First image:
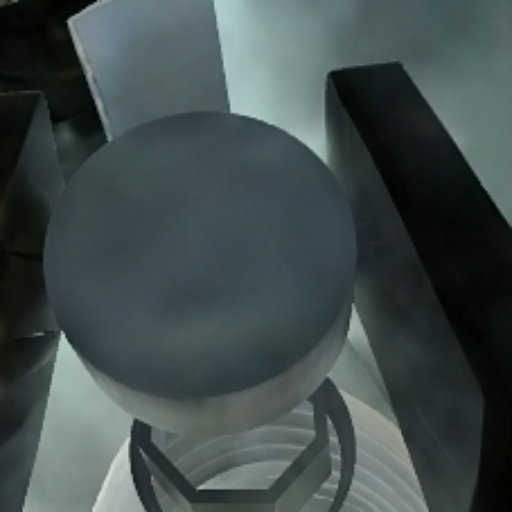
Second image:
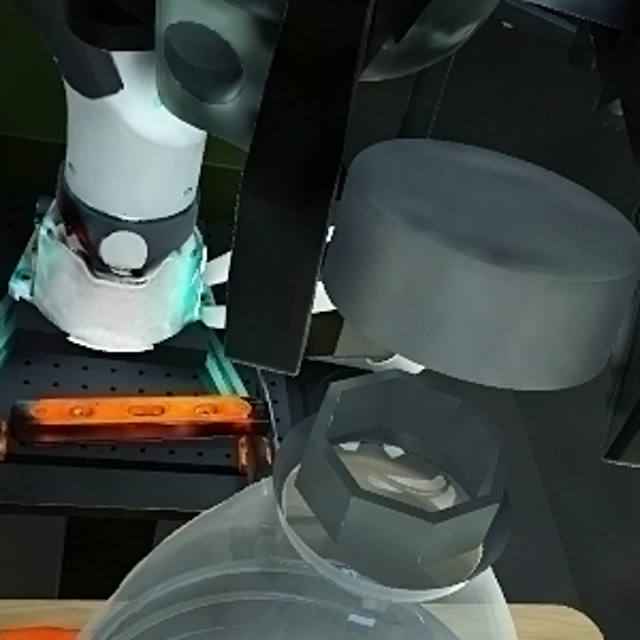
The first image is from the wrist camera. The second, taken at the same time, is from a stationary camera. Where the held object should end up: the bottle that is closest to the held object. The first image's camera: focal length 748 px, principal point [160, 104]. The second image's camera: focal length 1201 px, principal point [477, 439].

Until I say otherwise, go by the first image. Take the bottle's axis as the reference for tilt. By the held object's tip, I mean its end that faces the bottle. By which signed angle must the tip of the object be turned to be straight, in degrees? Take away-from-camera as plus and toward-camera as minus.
-11.8°
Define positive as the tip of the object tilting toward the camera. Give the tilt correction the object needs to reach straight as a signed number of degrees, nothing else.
11.8
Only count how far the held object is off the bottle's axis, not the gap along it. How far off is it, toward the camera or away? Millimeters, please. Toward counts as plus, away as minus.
-2 mm
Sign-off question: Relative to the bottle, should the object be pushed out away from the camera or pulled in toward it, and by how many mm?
In toward the camera, 2 mm
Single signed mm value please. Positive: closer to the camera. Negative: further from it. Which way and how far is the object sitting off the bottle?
-2
